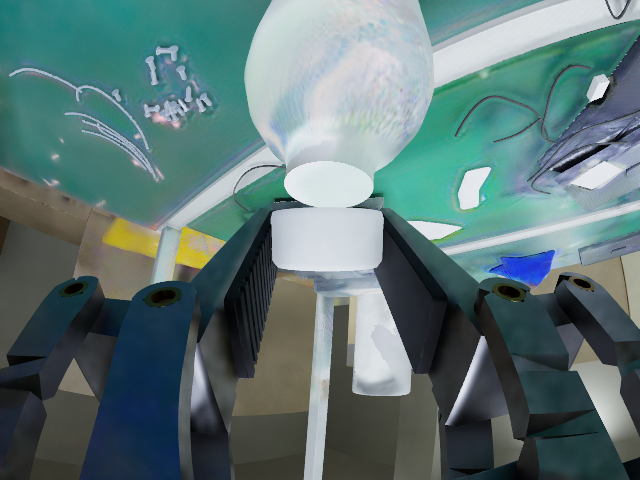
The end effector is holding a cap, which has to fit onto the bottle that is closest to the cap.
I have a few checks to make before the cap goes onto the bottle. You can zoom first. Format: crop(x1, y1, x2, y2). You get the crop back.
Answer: crop(260, 110, 420, 270)
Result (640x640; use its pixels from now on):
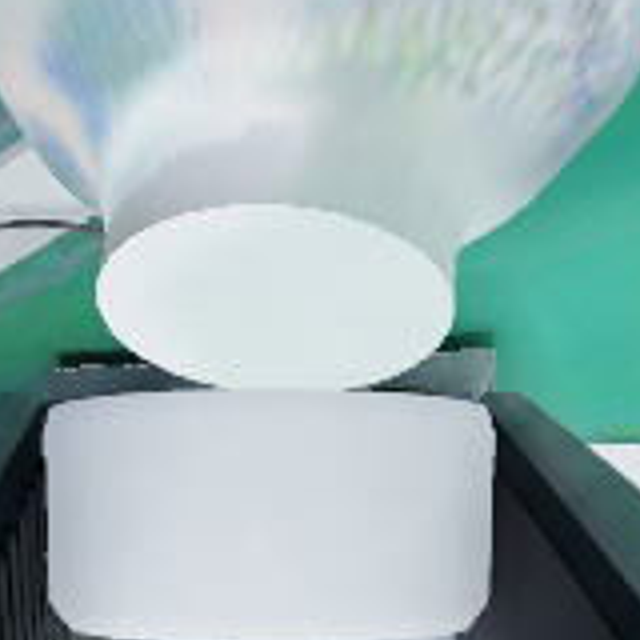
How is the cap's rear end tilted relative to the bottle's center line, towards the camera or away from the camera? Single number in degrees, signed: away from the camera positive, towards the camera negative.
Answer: 22
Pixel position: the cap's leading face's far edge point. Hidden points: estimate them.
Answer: (262, 428)
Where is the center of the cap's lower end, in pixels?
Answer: (268, 412)
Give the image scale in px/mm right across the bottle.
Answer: 11.9
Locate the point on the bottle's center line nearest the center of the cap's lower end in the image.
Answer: (268, 413)
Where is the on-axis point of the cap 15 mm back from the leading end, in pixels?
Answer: (268, 599)
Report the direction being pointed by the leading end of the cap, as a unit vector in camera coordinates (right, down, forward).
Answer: [0.00, -1.00, 0.00]
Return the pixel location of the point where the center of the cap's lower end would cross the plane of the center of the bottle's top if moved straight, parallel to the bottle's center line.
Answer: (274, 309)
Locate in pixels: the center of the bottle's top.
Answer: (274, 310)
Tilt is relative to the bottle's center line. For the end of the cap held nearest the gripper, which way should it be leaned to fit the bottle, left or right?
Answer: left
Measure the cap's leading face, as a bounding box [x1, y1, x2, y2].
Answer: [44, 388, 490, 428]
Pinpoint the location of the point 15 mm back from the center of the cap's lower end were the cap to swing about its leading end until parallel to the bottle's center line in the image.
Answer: (257, 590)
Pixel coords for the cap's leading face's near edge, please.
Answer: (276, 388)
